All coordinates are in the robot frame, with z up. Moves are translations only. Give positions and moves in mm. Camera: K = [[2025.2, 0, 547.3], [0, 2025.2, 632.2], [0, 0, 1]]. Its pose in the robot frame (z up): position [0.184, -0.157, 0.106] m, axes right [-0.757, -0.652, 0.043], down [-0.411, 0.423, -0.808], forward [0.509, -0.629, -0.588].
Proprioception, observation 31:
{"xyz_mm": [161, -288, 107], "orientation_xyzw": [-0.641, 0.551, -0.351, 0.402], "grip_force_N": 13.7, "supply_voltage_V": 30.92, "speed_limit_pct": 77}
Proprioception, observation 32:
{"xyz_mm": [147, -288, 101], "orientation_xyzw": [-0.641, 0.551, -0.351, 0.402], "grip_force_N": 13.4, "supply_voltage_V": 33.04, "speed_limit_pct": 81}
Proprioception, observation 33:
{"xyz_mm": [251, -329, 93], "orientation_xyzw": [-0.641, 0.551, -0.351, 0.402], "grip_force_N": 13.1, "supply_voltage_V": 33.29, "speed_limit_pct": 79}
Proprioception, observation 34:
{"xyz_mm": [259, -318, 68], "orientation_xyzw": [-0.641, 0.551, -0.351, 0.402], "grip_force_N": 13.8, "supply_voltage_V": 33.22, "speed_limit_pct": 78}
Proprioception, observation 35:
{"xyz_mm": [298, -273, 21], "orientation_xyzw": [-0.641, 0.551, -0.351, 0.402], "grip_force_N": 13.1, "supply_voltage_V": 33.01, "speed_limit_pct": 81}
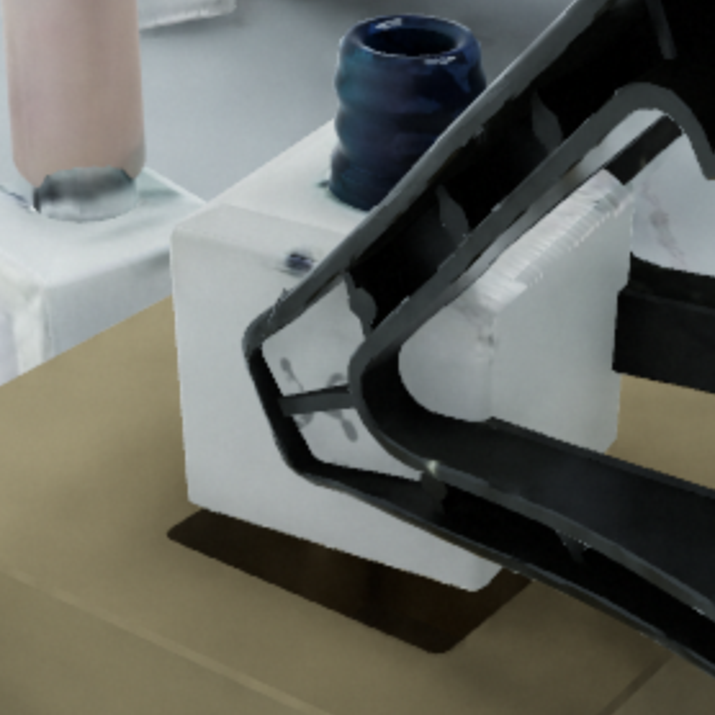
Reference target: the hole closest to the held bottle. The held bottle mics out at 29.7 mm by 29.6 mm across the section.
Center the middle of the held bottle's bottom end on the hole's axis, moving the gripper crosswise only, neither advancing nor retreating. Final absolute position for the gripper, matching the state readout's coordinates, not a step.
[297, -271, 21]
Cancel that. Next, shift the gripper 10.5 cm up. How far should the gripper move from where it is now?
[0, 0, 105]
